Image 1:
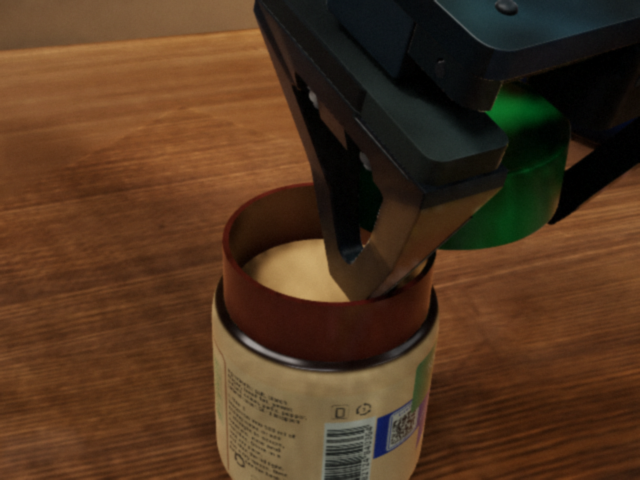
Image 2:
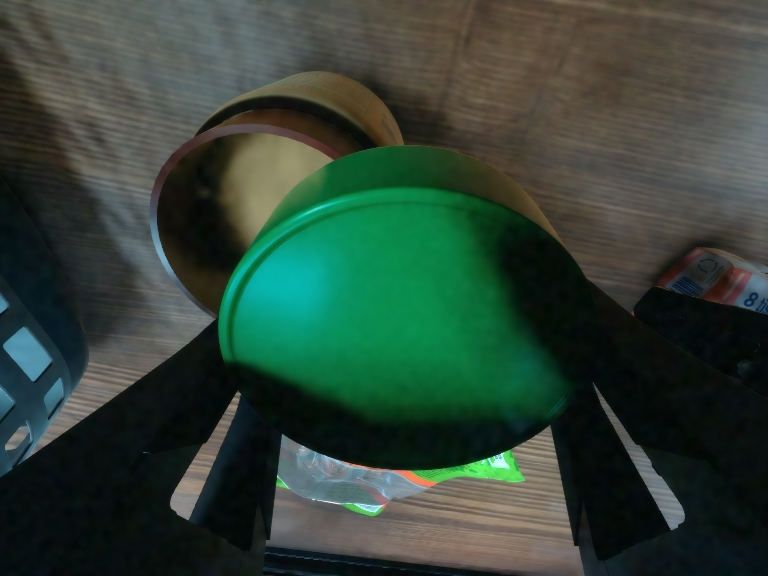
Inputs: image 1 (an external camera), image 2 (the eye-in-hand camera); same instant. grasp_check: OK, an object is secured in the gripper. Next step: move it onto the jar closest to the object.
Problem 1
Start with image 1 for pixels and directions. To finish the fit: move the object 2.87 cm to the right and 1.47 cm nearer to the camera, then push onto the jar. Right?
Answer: Not yet. That move goes the wrong way. Shift the object 2.87 cm to the left and 1.47 cm nearer to the camera. Then guide it straight on.
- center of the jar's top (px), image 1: [329, 238]
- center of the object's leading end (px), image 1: [438, 181]
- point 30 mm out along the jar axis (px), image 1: [334, 142]
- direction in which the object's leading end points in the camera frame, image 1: [-0.03, 0.81, 0.58]
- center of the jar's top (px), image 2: [273, 252]
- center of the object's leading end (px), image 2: [403, 299]
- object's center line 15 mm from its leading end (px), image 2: [403, 345]
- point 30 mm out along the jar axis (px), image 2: [227, 332]
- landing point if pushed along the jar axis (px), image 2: [403, 269]
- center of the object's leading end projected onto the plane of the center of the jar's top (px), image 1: [433, 218]

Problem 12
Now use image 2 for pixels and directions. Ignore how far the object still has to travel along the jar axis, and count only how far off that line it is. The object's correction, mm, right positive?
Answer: -31.8 mm

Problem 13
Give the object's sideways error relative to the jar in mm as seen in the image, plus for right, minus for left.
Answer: +31.8 mm
